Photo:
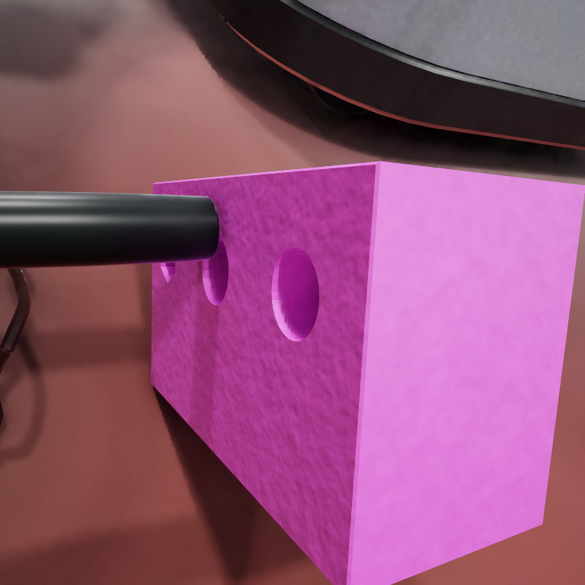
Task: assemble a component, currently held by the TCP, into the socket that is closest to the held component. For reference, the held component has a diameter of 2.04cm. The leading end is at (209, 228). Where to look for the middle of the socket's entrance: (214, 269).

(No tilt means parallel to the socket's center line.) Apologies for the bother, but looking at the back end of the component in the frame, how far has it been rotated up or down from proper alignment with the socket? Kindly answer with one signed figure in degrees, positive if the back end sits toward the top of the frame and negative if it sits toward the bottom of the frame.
-2°

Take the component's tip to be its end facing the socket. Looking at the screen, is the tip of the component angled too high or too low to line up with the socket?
Too high

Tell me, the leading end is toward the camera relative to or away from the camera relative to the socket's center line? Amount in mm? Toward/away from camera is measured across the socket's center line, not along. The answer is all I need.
2.6 mm away

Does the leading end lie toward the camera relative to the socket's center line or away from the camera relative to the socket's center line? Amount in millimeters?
2.6 mm away

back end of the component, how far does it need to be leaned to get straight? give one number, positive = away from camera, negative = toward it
-3°

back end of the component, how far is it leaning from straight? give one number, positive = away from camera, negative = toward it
+3°
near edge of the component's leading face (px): (220, 227)
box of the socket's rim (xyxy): [202, 234, 228, 305]
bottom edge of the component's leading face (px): (210, 260)
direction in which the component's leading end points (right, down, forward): [0.89, -0.06, 0.46]
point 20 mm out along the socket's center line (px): (149, 270)
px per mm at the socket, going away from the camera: 1.2
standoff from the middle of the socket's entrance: 0.7 mm
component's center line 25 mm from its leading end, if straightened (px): (126, 225)
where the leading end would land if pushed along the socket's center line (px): (211, 228)
